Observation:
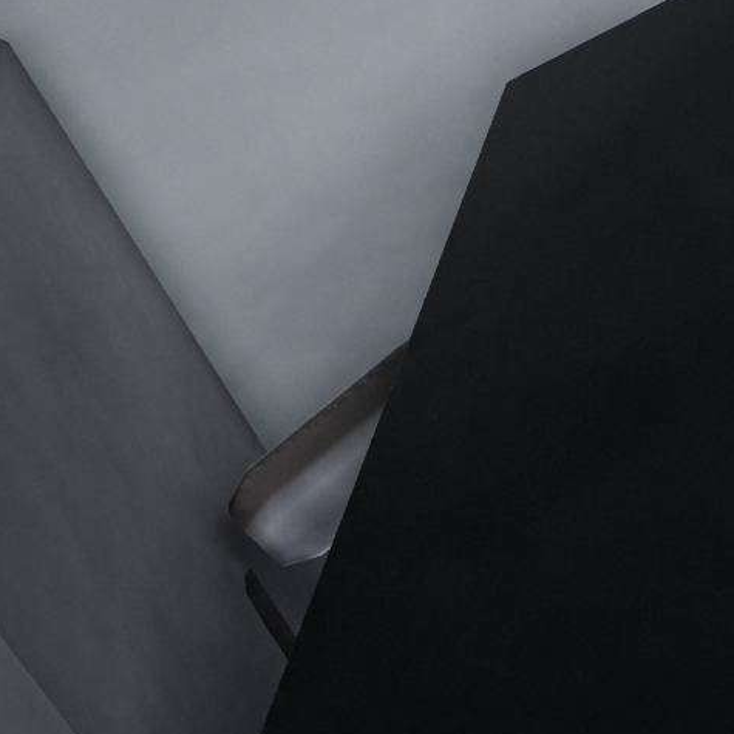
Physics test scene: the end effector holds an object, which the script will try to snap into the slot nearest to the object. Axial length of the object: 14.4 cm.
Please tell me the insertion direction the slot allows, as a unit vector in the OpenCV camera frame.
[-0.89, 0.44, -0.09]
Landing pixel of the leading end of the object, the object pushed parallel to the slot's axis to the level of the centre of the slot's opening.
(223, 546)
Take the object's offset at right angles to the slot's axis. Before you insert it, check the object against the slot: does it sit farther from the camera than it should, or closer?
Closer
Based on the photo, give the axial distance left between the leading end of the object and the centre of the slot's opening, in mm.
2.1
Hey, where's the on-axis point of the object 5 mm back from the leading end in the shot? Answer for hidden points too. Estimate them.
(318, 480)
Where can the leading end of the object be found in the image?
(254, 531)
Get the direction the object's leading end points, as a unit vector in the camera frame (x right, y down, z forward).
[-0.78, 0.63, -0.07]
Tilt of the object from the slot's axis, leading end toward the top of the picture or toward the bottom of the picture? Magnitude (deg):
13 degrees down
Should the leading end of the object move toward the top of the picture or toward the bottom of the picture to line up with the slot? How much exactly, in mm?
6.2 mm down
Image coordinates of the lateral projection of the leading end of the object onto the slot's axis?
(309, 613)
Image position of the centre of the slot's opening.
(278, 628)
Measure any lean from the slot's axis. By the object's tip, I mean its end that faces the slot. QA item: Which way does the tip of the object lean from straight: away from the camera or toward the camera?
The tip leans 2° away from the camera.
